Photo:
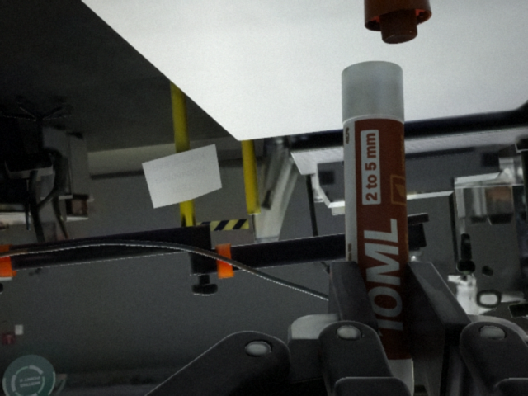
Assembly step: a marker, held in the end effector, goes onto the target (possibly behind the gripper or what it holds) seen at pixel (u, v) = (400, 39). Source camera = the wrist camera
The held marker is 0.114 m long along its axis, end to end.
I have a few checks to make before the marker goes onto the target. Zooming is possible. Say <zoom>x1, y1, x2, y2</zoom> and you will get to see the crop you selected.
<zoom>280, 20, 480, 220</zoom>
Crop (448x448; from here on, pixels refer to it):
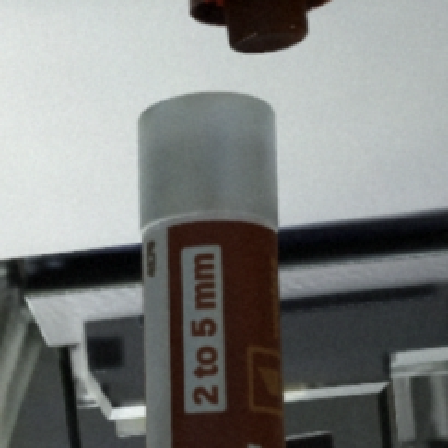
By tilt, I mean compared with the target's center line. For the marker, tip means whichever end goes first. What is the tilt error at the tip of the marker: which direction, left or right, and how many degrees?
Right, 4°
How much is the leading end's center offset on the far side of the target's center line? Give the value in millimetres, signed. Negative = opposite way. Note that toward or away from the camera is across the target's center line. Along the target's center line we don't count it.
4
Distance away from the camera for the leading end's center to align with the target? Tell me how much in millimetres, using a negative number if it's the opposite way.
-4
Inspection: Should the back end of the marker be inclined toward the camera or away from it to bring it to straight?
The back end should be inclined 9° away from the camera.
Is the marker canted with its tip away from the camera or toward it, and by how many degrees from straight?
Tip away from the camera, 9°
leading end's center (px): (205, 117)
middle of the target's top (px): (268, 43)
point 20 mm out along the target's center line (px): (286, 197)
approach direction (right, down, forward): [-0.10, -0.99, 0.05]
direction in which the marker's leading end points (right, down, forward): [0.01, -0.98, 0.18]
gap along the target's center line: 7 mm
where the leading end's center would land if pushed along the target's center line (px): (199, 62)
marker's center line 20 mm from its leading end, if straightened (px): (222, 267)
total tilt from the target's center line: 10 deg
